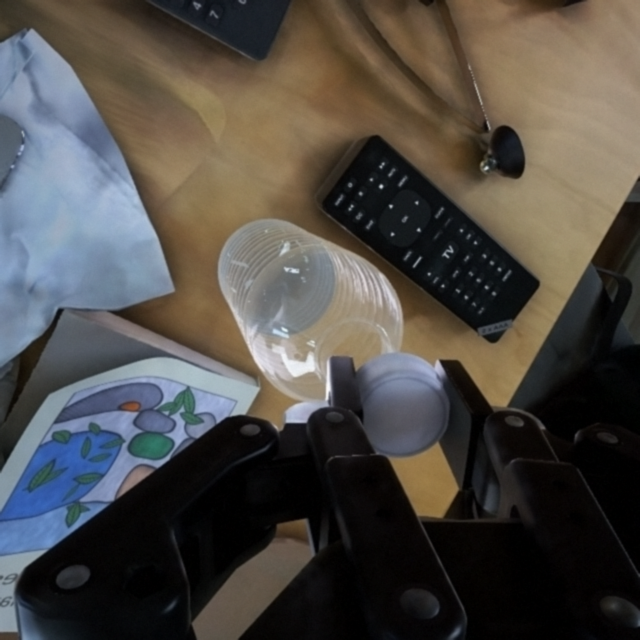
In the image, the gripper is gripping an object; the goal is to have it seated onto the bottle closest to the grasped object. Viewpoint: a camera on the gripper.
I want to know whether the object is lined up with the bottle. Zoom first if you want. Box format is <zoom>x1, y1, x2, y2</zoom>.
<zoom>280, 300, 460, 480</zoom>
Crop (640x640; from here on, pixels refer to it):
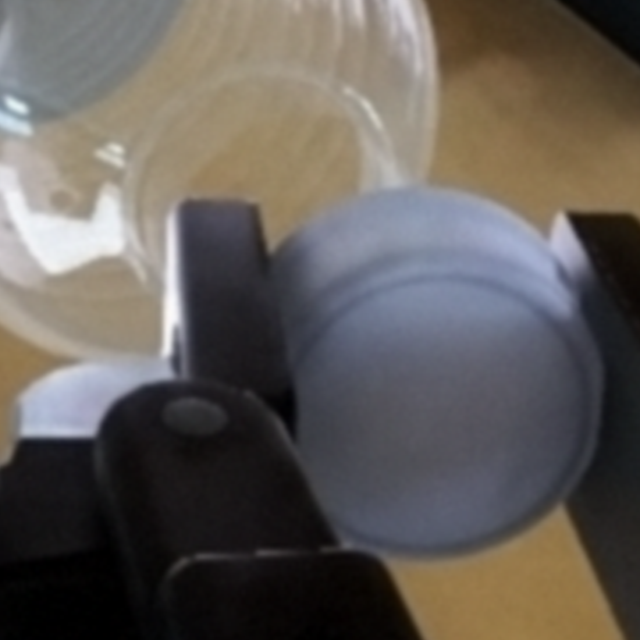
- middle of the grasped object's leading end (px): (407, 345)
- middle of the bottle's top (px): (264, 204)
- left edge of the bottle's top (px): (122, 216)
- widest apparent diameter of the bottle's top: 291 px
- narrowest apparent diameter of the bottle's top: 260 px
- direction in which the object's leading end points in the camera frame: [-0.03, -0.32, 0.95]
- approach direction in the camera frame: [-0.25, -0.25, 0.93]
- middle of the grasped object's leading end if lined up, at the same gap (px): (379, 320)
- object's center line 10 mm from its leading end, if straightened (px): (456, 395)
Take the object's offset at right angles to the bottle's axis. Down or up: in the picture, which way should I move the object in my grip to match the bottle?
up
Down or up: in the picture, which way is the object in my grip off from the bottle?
down
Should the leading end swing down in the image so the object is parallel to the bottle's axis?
yes
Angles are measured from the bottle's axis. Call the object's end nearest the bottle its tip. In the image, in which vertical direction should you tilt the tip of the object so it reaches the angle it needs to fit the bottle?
Down
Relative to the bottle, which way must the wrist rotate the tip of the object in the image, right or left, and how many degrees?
Left, 13 degrees
